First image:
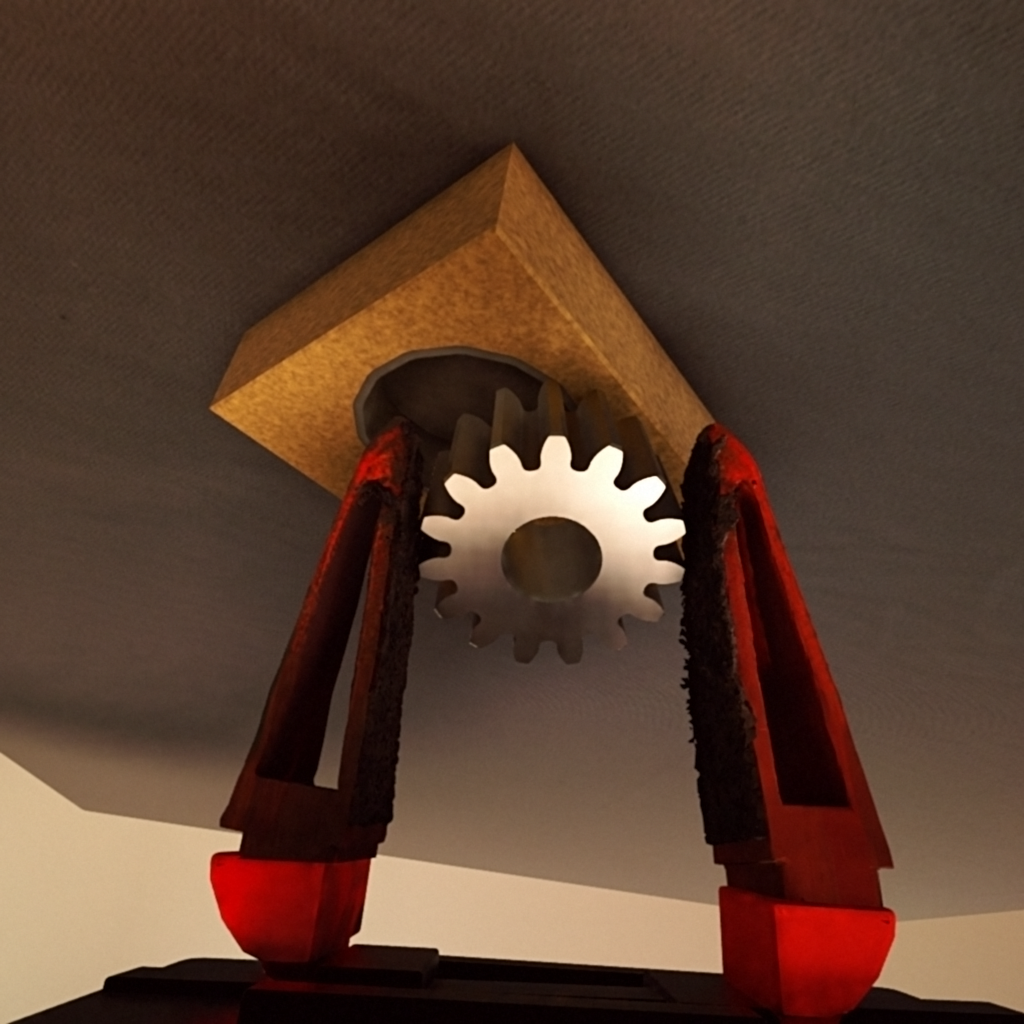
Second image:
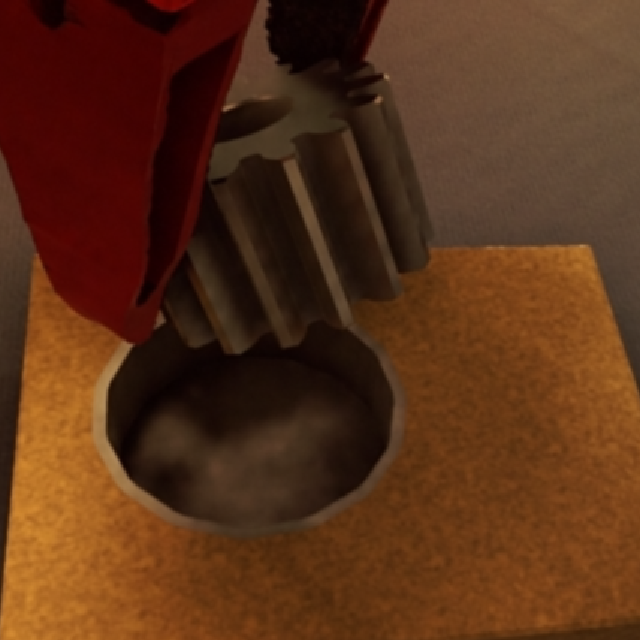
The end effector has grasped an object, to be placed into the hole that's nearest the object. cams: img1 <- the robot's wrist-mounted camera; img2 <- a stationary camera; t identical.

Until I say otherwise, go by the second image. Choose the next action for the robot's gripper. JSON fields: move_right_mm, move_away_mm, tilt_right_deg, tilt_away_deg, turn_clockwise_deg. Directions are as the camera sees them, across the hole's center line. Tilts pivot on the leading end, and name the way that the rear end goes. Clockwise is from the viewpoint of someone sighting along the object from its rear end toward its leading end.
{"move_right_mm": -7.5, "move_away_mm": -14.7, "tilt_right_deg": 20, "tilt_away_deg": -20, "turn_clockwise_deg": 0}
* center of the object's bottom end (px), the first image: x=547, y=489
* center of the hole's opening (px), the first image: x=470, y=435
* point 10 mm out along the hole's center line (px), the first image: x=463, y=475
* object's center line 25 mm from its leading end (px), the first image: x=551, y=560
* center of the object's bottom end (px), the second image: x=301, y=274
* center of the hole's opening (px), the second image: x=253, y=403
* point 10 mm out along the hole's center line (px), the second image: x=251, y=363
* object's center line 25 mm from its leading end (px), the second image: x=241, y=119
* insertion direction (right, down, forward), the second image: [-0.15, 0.58, 0.80]
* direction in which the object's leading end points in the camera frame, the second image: [0.23, 0.77, 0.60]
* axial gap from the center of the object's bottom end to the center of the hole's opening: 13.2 mm
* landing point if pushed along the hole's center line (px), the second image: x=301, y=331
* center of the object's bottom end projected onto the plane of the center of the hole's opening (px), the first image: x=552, y=435
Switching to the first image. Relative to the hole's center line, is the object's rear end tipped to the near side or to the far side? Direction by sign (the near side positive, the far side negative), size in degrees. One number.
27
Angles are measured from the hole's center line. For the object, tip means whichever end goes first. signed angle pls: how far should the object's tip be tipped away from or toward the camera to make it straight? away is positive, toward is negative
-27°
